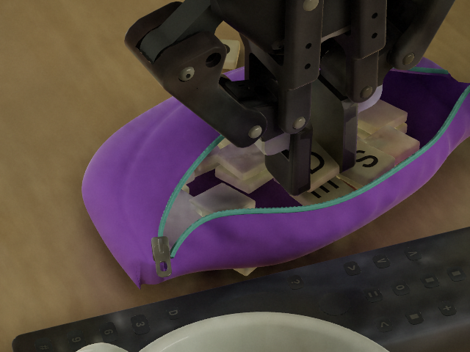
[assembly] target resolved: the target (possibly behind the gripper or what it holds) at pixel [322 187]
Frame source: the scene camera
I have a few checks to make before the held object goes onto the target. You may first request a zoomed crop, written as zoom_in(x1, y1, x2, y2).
zoom_in(240, 50, 420, 230)
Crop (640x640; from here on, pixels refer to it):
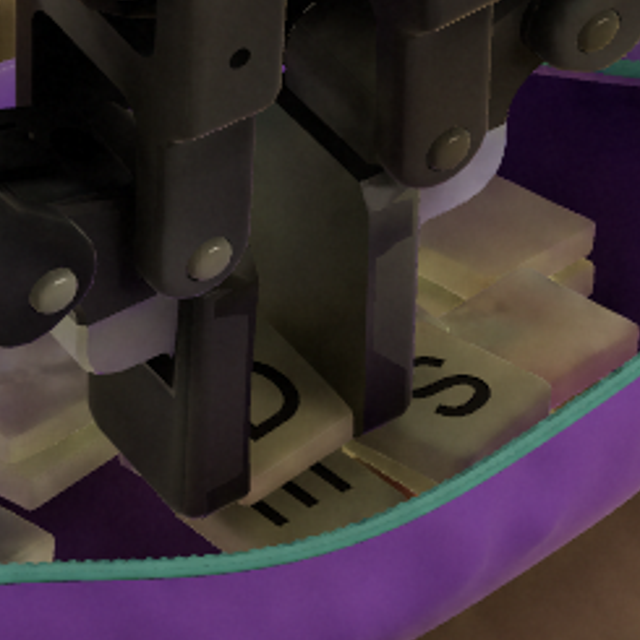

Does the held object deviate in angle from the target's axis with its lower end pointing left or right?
Right

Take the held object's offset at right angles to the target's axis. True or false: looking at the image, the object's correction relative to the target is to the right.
True

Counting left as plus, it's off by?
4.8 mm

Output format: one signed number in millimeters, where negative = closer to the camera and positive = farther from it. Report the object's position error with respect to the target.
5.7

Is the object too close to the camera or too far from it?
Too far

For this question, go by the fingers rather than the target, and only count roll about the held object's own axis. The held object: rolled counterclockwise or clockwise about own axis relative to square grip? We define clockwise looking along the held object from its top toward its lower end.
Counterclockwise

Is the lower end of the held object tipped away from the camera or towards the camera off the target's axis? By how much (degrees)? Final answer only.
Away, 9°

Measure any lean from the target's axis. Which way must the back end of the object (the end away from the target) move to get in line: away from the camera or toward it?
Away from the camera
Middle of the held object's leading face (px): (251, 422)
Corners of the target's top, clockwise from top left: (167, 478), (297, 412), (415, 497), (285, 566)
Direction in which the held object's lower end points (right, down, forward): [0.04, 0.68, 0.73]
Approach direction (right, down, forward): [-0.02, 0.78, 0.62]
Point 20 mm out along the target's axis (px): (302, 340)
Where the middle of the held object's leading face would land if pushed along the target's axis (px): (249, 452)
